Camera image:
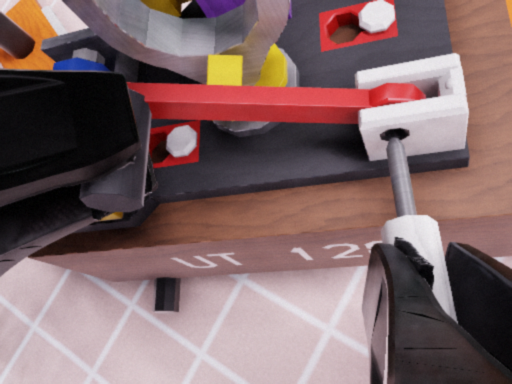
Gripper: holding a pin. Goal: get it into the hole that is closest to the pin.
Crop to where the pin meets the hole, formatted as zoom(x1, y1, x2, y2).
zoom(330, 110, 470, 250)
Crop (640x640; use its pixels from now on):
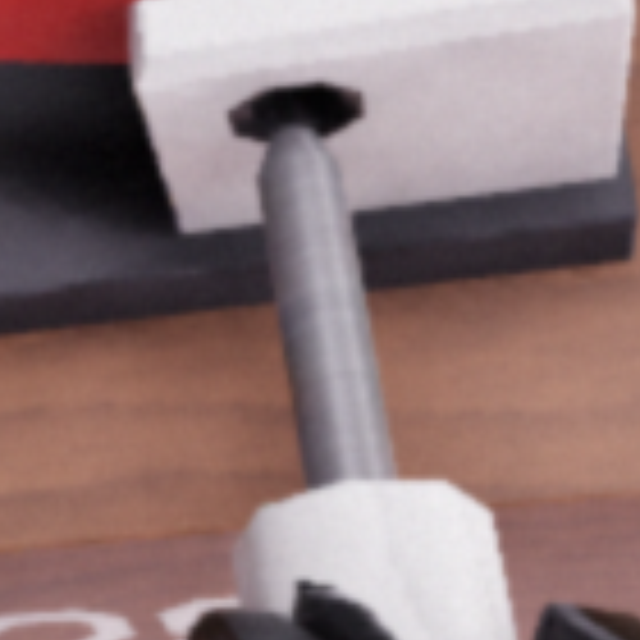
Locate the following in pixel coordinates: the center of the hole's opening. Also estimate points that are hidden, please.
(295,113)
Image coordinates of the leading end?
(291,134)
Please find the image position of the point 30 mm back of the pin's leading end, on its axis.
(369,590)
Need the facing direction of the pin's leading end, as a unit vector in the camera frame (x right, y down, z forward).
[-0.01, -0.89, 0.46]
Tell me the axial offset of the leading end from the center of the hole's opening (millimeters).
1.3 mm
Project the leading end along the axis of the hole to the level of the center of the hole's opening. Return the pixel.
(289,115)
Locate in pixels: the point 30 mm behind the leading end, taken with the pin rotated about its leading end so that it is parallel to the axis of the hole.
(342,611)
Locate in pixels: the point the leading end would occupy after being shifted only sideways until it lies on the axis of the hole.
(297,132)
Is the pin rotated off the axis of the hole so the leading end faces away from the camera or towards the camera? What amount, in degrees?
away, 6°
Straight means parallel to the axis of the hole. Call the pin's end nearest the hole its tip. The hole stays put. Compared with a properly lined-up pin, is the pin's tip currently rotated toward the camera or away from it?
The tip is rotated 6° away from the camera.
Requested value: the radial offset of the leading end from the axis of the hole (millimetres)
0.4 mm
